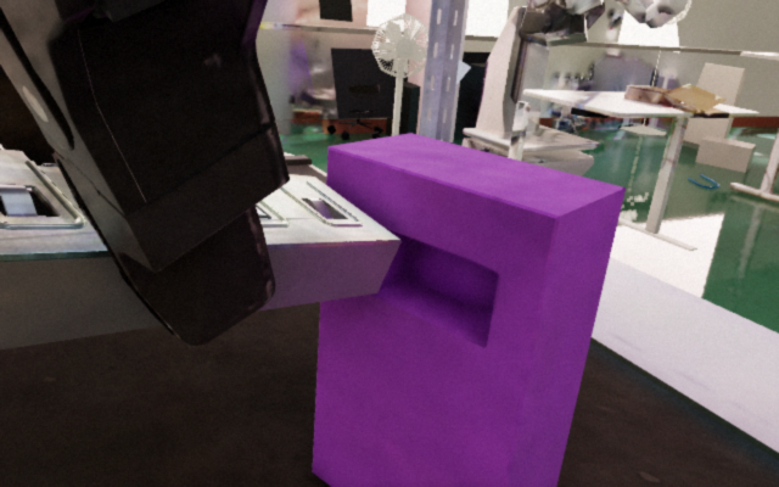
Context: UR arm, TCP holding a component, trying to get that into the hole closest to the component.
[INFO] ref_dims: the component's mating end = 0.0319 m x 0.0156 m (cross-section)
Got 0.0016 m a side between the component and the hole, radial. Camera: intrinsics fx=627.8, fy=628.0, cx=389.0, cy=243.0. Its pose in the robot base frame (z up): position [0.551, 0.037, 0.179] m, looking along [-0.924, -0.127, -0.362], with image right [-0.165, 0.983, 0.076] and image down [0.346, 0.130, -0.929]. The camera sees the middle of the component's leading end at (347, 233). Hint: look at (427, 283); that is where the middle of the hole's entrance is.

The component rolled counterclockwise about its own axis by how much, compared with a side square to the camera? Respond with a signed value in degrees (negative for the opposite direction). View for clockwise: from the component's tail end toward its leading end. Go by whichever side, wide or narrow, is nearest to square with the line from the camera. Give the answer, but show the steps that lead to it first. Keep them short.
Across its leading end, its midline runs from (336, 258) to (359, 206)
Square to the camera, that would run from (348, 263) to (346, 202)
So it's rolled about 32° clockwise
Final answer: -32

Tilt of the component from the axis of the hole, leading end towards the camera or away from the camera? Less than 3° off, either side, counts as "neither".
Away

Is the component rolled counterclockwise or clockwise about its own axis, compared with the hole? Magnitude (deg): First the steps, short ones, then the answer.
Across its leading end, its midline runs from (336, 258) to (359, 206)
Matched to the hole, that would run from (341, 261) to (353, 203)
So it's rolled about 14° clockwise
Final answer: 14° clockwise

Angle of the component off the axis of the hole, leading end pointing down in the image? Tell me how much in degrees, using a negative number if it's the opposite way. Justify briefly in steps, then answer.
Leading end at (347, 233)
50 mm back along its center line: (166, 239)
If it were straight, that would be at (160, 290)
The difference has a component of 43.5 px up in the image
At about 5.42 px/mm, that's 43.5 / 5.42 = 8.0 mm
Its tail end leans asin(8.0 / 50) = 9° that way, so its leading end points down in the image
Final answer: 9

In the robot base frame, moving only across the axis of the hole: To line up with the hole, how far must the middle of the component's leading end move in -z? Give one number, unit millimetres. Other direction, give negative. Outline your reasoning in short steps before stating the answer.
Move down in the image ≈ 17.7 mm, along [0.28, 0.47, -0.84]
Move away from the camera ≈ -17.0 mm, along [-0.43, -0.72, -0.55]
z: 17.7 × -0.84 + -17.0 × -0.55 = -5.5 mm
Final answer: 5.5

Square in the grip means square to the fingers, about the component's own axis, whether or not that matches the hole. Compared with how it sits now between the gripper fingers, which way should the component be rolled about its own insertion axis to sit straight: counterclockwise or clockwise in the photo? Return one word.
counterclockwise

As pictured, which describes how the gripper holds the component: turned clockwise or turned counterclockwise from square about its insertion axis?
It's held turned clockwise from square.

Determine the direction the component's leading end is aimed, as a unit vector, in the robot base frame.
[-0.85, 0.49, -0.21]

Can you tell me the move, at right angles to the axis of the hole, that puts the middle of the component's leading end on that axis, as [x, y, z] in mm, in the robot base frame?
[12.4, 20.4, -5.5]

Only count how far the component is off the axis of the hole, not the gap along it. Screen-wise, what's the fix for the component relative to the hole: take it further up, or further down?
Take it further down on the screen.

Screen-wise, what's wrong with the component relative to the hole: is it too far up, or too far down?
It's too far up on the screen.

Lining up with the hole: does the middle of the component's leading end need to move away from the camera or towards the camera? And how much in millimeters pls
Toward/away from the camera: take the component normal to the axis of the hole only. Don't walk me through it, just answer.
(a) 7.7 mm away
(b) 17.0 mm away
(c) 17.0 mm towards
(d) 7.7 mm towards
c

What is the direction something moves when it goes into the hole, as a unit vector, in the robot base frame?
[-0.85, 0.52, 0.00]

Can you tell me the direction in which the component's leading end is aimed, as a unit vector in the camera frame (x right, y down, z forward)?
[0.60, -0.04, 0.80]

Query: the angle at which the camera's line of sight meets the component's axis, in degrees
41

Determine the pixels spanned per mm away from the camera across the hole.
3.3

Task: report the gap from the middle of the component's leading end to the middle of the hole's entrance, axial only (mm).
1.9

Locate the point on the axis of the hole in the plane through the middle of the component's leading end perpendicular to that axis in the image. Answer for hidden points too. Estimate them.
(422, 285)

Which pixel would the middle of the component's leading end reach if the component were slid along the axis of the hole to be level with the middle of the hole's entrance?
(353, 231)
